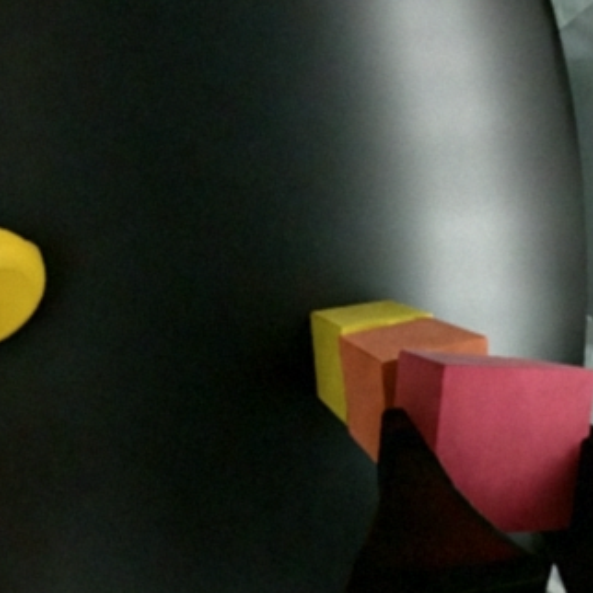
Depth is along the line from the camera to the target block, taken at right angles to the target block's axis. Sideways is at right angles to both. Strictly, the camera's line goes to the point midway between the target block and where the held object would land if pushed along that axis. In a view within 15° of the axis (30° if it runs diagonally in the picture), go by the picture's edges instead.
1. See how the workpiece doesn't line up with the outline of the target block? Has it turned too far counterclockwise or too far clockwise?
clockwise
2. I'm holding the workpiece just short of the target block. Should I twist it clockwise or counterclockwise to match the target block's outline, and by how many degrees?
Counterclockwise, 14 degrees.
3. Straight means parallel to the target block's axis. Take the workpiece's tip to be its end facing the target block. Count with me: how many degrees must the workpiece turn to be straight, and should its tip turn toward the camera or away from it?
15 degrees, toward the camera.
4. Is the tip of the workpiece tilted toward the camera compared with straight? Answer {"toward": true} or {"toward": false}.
{"toward": false}
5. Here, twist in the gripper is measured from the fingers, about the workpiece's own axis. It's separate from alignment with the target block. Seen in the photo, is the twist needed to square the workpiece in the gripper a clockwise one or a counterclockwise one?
It's a counterclockwise twist.
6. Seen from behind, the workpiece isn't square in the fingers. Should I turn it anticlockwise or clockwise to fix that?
anticlockwise
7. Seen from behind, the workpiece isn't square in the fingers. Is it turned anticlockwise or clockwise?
clockwise
